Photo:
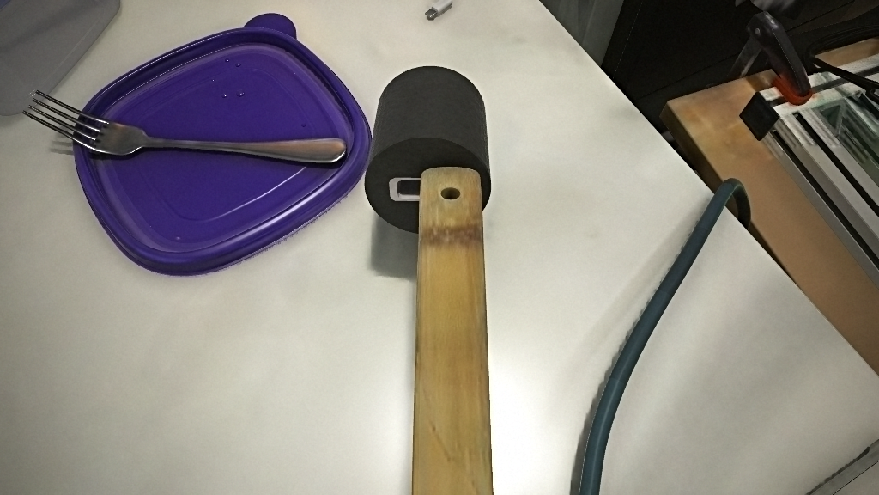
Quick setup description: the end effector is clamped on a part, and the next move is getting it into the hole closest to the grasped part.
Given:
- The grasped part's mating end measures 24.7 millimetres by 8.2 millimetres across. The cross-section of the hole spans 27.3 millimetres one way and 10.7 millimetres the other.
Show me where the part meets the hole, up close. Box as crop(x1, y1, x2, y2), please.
crop(320, 60, 550, 290)
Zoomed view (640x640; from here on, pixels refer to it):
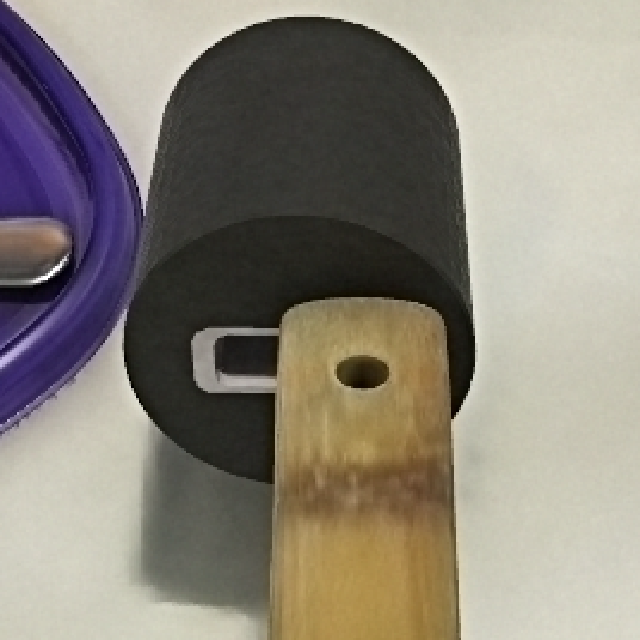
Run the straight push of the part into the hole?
No. Shift the part 9.5 mm left and 12.5 mm away from the camera. Then slide it straight in.
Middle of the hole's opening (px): (299, 361)
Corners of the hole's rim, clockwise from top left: (212, 334), (385, 336), (383, 388), (216, 386)
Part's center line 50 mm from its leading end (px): (362, 546)
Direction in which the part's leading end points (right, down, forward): [0.01, -0.70, 0.71]
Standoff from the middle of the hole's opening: 3.3 mm
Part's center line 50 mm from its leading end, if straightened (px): (360, 551)
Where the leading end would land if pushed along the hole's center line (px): (361, 300)
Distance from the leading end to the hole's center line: 15.7 mm
